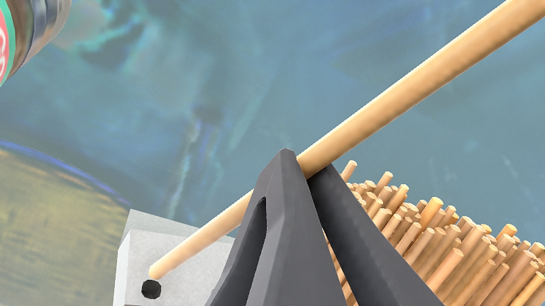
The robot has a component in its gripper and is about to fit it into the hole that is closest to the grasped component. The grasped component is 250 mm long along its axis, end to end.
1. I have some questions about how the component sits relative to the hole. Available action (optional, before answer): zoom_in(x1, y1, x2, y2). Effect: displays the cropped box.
zoom_in(90, 206, 190, 306)
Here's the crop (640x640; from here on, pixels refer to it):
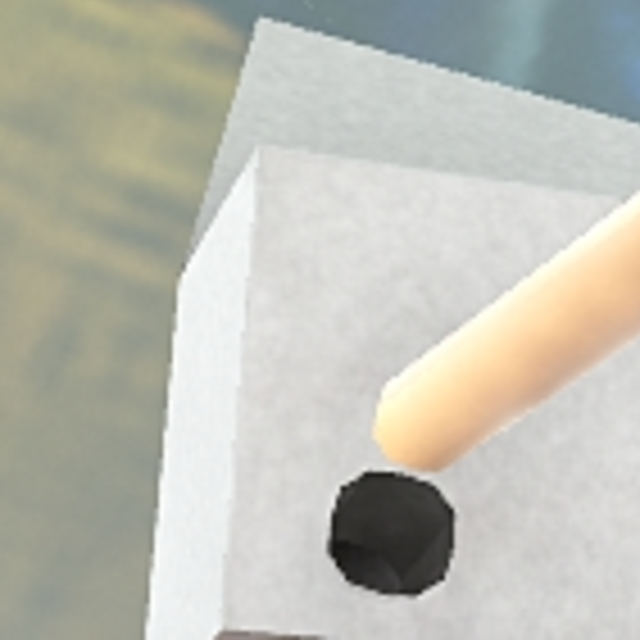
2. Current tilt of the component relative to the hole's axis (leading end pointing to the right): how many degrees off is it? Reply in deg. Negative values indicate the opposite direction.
-1.8
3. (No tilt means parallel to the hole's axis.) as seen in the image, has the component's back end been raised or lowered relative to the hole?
it's been lowered.
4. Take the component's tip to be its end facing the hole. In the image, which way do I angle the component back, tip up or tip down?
Tip down
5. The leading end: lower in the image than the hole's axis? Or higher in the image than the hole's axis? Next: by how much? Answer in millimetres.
1.5 mm higher
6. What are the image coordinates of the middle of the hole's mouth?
(392, 533)
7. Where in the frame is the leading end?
(420, 423)
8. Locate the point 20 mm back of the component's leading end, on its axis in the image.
(508, 360)
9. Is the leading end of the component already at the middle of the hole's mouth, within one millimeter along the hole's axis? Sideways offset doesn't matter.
No
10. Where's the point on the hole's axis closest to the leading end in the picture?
(458, 450)
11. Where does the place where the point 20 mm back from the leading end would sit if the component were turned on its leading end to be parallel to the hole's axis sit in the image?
(506, 310)
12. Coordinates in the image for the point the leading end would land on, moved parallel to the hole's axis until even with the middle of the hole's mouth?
(356, 507)
